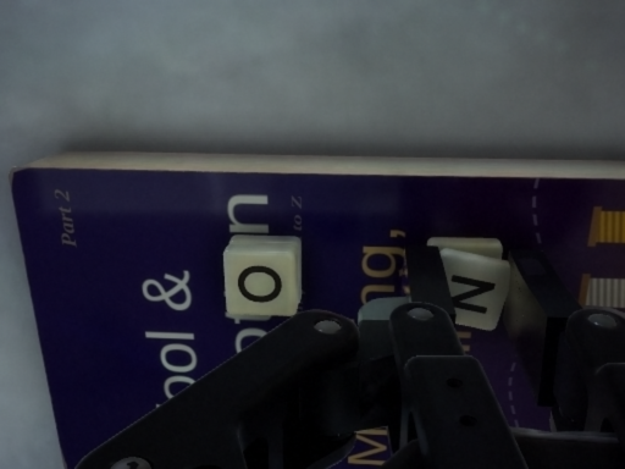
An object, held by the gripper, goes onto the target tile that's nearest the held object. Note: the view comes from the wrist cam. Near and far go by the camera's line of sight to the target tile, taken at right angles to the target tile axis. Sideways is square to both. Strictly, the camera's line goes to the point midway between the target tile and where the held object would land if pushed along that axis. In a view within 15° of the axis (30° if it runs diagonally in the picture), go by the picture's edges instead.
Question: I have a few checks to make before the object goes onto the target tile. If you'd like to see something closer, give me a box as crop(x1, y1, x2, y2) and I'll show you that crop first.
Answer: crop(410, 200, 560, 350)
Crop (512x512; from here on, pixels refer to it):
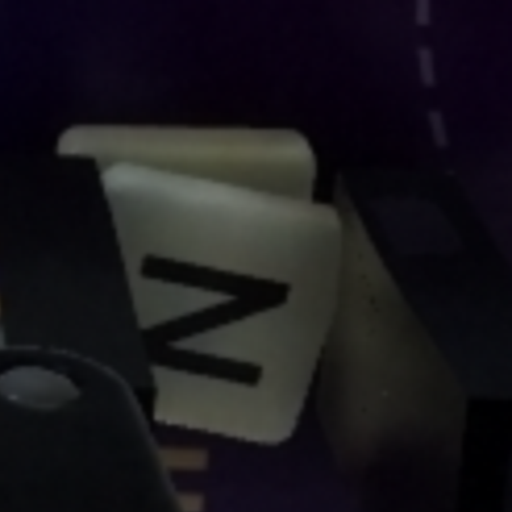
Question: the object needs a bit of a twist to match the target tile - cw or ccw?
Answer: ccw
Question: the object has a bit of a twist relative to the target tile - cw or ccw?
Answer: cw
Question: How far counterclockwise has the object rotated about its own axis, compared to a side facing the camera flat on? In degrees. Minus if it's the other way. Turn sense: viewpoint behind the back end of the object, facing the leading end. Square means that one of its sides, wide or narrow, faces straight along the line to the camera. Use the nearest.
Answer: -30
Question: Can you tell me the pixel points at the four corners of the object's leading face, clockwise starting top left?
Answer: (105, 156), (354, 208), (279, 424), (41, 374)
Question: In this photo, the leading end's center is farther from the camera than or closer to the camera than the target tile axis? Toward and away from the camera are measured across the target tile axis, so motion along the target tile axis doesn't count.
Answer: Farther
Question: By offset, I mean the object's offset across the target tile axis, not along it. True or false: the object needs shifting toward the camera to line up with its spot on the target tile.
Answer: True
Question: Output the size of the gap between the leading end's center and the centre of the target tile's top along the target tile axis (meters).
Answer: 0.0010
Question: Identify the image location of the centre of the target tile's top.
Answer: (181, 261)
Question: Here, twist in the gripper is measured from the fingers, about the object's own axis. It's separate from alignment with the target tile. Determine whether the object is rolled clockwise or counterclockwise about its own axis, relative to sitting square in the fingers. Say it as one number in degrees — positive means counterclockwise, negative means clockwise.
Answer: -11
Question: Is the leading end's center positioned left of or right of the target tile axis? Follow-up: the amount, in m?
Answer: 0.0001 m right
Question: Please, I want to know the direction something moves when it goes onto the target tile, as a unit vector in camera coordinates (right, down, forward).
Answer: [0.07, -0.37, 0.93]
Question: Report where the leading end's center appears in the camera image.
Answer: (194, 293)
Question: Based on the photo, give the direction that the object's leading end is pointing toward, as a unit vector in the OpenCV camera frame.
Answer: [0.09, -0.38, 0.92]
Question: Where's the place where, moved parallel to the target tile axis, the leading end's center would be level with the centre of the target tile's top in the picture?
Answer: (192, 287)
